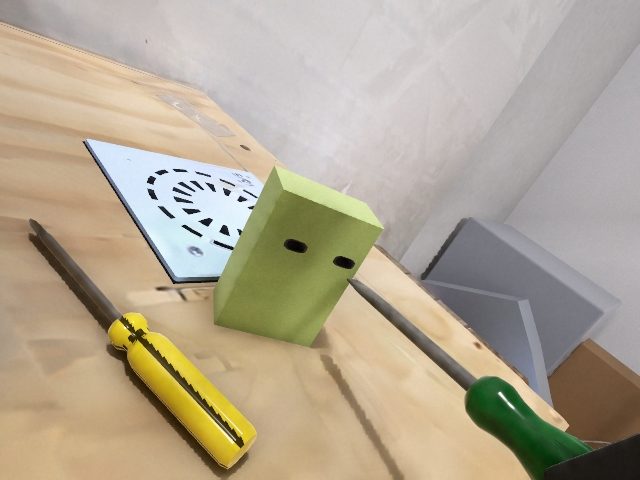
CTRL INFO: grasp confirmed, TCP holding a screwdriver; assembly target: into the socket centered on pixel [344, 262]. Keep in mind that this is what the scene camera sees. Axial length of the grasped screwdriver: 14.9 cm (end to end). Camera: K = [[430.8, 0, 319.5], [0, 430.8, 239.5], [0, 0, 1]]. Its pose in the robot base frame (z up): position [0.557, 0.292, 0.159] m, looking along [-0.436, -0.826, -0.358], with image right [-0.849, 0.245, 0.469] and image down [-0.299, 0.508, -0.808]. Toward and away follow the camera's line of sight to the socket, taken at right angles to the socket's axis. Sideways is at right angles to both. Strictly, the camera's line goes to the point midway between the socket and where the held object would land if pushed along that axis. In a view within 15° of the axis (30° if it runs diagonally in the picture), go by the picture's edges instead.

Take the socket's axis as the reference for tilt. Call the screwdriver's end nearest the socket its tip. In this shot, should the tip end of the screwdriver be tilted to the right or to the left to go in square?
It should be tilted to the right.
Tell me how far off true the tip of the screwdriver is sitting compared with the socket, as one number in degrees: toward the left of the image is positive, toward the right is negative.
16°
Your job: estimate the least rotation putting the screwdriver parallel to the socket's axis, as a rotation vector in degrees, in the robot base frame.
[-9, 0, -15]
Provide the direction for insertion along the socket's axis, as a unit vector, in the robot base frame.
[-0.03, -1.00, 0.00]
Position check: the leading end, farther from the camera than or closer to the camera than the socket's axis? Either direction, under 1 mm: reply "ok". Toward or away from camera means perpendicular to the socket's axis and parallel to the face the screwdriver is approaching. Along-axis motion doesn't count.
farther
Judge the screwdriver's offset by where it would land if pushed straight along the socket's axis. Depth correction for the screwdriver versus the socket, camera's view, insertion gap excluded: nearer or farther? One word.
nearer
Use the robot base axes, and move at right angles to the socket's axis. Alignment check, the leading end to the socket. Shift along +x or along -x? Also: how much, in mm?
+x, 8 mm
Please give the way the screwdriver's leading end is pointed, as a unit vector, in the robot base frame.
[0.23, -0.96, -0.15]
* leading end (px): (352, 279)
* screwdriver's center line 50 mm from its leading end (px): (421, 343)
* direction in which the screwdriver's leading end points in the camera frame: [-0.50, -0.44, 0.75]
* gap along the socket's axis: 2 mm
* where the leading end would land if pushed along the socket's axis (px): (350, 277)
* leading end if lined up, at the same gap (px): (345, 265)
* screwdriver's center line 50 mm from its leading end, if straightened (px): (388, 354)
